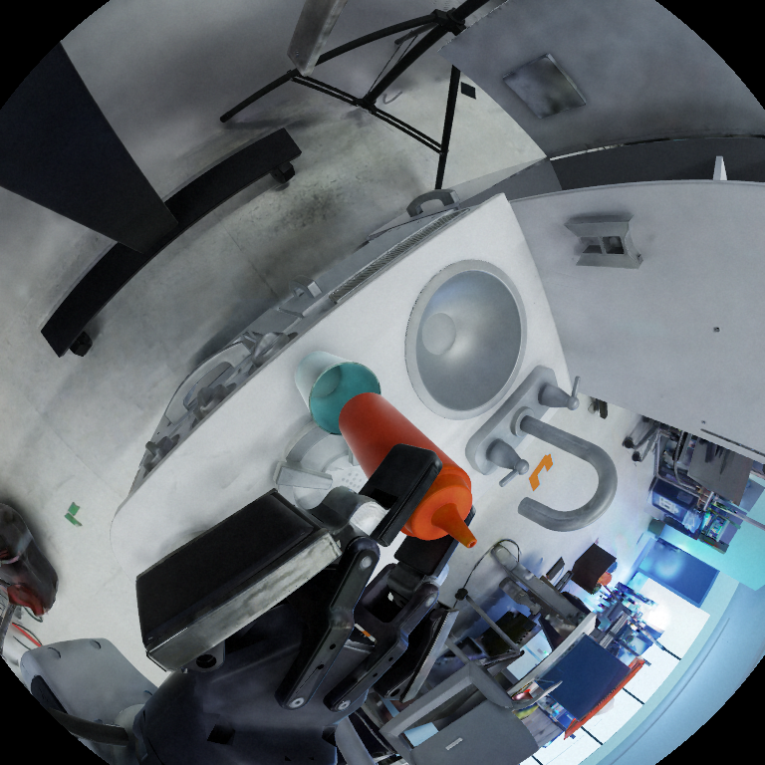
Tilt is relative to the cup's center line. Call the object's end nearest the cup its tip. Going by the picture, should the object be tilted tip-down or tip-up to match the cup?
tip-down
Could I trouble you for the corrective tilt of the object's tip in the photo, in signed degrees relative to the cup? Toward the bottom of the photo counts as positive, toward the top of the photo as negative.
+3.1°
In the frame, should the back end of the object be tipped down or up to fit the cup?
up
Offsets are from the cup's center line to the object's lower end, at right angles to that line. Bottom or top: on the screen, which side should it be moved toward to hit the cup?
top
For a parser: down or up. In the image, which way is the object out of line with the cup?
down
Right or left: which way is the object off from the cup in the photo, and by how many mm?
Right, 8 mm
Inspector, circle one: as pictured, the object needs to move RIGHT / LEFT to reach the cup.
Left
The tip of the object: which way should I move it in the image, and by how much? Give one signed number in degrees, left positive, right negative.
4.3°
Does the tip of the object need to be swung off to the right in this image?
No.
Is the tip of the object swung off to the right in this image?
Yes.
